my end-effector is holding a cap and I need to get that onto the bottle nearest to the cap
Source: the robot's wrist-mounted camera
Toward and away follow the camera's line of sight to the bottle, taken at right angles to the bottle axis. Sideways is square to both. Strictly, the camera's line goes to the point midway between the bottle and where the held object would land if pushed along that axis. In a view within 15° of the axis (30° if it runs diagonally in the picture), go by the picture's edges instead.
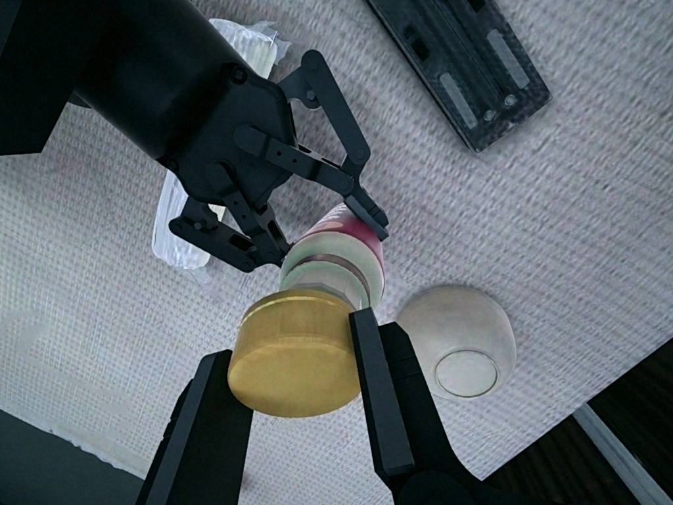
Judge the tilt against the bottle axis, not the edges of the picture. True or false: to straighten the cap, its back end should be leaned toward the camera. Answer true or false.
true
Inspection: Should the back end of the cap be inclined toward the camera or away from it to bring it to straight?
The back end should be inclined 10° toward the camera.
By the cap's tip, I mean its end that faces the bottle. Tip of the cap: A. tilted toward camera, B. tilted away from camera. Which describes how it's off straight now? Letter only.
A
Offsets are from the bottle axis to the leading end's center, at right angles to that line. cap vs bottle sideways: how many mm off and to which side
3.3 mm, left
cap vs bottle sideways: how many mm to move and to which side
3.3 mm, right
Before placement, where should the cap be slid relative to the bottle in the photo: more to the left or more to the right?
It should be slid more to the right.
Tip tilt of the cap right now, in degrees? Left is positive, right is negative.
+16°
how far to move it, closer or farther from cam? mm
farther, 0.7 mm
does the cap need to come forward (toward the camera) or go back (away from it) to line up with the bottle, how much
back, 0.7 mm
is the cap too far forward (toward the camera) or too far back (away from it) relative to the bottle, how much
too far forward, 0.7 mm
